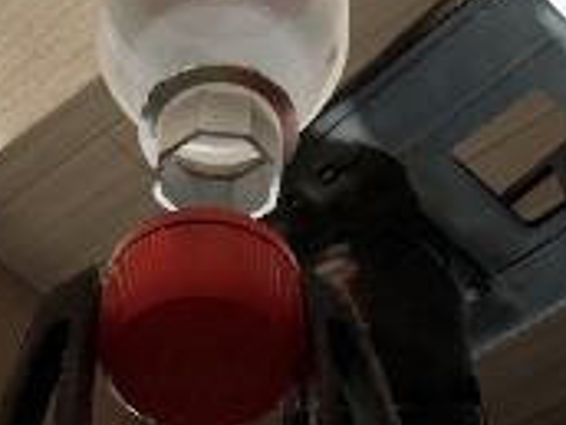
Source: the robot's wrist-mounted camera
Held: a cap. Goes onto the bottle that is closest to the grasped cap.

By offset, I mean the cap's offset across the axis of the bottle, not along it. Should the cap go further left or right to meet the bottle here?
right
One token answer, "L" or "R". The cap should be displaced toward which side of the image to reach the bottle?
R
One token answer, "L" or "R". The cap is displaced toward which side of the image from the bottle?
L
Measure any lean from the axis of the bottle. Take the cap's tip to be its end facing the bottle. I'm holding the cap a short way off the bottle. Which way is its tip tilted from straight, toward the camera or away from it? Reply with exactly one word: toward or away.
away
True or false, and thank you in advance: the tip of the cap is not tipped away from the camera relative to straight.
False
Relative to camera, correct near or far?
Far
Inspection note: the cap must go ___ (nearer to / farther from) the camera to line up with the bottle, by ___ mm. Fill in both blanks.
Farther from, 5.8 mm
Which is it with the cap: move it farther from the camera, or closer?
Move it farther from the camera, 5.8 mm.
